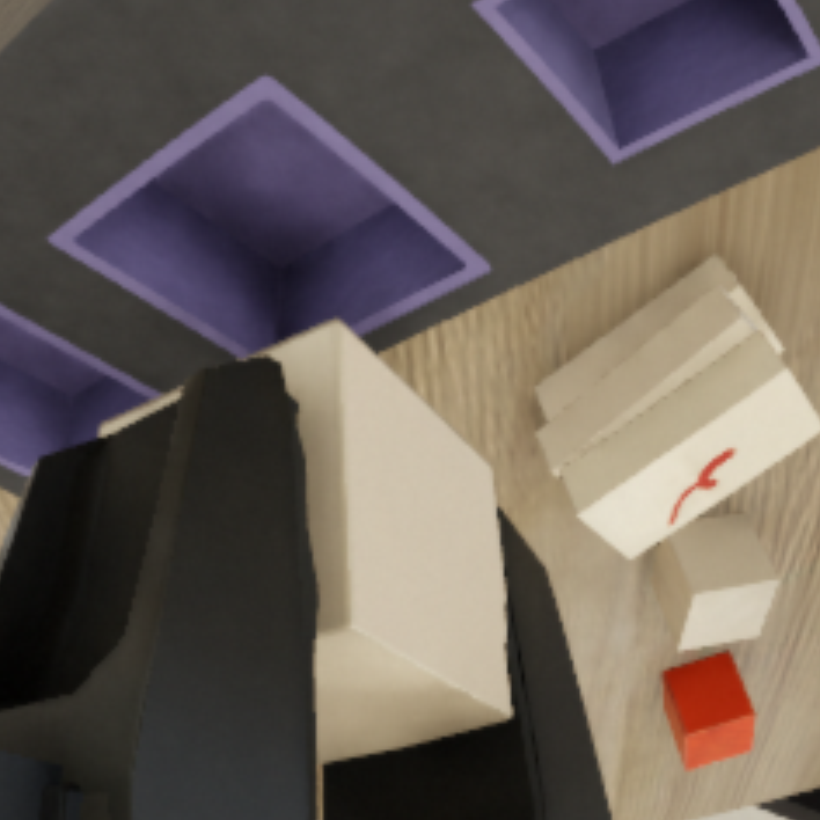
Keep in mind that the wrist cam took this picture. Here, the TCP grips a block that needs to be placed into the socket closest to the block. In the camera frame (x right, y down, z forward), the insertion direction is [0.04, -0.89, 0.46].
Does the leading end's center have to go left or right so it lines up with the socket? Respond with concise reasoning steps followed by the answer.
Leading end at (301, 440), socket at (270, 250)
Gap along the axis ≈ 25.9 mm
Pushed straight in, it lands at (310, 250)
Its miss has a component of 40.0 px right
Scale that way ≈ 8.63 px/mm
Offset = 40.0 / 8.63 = 4.6 mm
=> Left
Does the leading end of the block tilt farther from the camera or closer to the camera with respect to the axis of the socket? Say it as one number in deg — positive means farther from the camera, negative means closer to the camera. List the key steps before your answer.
If it were straight, the block would be seen about 59° from end-on
It's seen about 57° from end-on
Its back end leans 59 - 57 = 2° closer to the camera, so its leading end points farther from the camera
=> 2
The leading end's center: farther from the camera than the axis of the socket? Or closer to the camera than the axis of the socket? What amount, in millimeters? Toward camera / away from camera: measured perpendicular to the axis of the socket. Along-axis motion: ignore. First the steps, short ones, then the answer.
Leading end at (301, 440), socket at (270, 250)
Gap along the axis ≈ 25.9 mm
Pushed straight in, it lands at (310, 250)
Its miss has a component of 2.1 px closer to the camera
Scale that way ≈ 5.7 px/mm
Offset = 2.1 / 5.7 = 0.4 mm
=> 0.4 mm closer
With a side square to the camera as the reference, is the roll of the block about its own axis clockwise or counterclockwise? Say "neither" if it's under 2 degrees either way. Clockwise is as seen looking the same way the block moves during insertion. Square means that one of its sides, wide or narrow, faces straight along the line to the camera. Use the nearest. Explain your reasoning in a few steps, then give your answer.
Across its leading end, its midline runs from (195, 482) to (423, 393)
Square to the camera, that would run from (163, 442) to (440, 438)
So it's rolled about 35° counterclockwise
=> Counterclockwise
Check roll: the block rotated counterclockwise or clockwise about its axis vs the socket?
Clockwise
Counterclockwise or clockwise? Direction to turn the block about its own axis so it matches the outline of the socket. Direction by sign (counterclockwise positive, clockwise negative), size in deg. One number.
8
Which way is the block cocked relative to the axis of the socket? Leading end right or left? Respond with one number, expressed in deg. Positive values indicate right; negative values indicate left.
-3
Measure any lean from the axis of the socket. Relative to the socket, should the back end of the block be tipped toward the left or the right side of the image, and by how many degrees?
Toward the left side, 3 degrees
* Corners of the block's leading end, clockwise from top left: (97, 420), (336, 309), (493, 460), (277, 534)
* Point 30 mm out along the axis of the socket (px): (254, 474)
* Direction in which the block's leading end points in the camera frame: [-0.01, -0.87, 0.49]
